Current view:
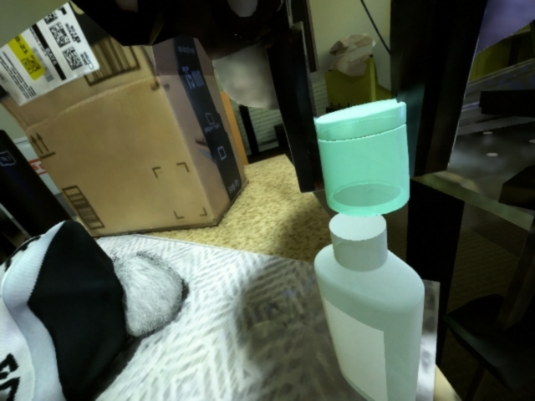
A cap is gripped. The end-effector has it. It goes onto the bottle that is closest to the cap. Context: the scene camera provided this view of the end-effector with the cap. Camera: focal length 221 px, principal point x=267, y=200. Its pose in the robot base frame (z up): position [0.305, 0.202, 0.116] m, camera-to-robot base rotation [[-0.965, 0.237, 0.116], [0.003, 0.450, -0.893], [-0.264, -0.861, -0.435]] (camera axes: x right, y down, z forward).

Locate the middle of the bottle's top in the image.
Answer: x=356, y=223

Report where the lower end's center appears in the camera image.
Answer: x=365, y=197

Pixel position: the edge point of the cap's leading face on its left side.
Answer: x=327, y=201

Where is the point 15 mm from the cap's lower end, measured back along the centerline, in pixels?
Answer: x=360, y=149

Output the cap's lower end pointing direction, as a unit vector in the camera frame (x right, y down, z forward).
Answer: [0.25, 0.89, 0.39]

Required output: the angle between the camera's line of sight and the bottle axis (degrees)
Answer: 54

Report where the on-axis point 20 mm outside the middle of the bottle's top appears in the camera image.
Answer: x=350, y=167

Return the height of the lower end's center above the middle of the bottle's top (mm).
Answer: 9.9

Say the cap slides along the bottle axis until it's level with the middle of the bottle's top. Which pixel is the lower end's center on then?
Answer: x=367, y=224

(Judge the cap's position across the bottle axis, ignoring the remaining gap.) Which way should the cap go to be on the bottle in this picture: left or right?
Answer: left

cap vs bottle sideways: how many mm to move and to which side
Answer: 3.3 mm, left

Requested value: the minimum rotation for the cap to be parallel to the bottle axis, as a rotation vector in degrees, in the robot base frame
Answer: [-3, 1, 0]

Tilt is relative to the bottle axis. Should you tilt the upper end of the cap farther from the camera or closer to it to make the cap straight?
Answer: closer

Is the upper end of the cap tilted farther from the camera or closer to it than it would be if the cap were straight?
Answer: farther

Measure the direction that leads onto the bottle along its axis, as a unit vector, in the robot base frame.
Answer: [0.00, 0.00, -1.00]

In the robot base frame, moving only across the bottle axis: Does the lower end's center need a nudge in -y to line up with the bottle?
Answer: Yes

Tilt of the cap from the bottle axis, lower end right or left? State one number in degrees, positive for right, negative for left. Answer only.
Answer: 0
